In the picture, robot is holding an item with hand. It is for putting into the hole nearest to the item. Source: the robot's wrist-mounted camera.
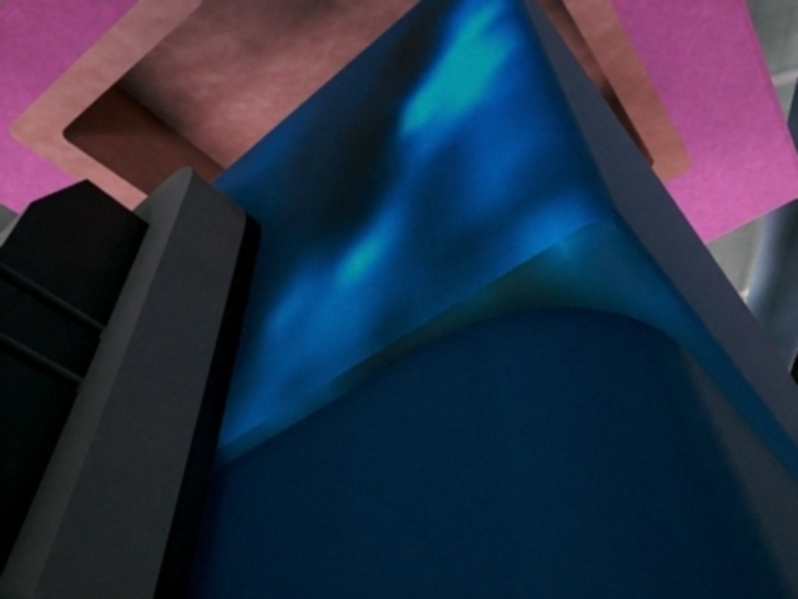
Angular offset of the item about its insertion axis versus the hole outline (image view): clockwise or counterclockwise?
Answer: counterclockwise

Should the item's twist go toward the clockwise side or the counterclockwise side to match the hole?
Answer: clockwise

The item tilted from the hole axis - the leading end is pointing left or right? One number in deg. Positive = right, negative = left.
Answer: 4

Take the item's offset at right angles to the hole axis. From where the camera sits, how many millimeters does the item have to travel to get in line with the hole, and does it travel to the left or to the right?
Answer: 2.5 mm, to the left

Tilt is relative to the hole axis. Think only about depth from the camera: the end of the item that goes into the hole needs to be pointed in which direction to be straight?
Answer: Toward the camera

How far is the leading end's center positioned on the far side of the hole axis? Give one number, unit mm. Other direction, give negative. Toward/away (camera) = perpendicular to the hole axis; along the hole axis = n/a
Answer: 1.6

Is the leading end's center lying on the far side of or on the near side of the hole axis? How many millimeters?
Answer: 1.6 mm to the far side
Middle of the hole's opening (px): [381, 151]
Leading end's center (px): [430, 327]
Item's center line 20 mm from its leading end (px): [440, 463]
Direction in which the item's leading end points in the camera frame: [-0.02, -0.67, 0.74]
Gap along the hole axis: 34.1 mm
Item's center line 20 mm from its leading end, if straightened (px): [457, 475]
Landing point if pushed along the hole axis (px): [399, 156]
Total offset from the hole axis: 3.0 mm
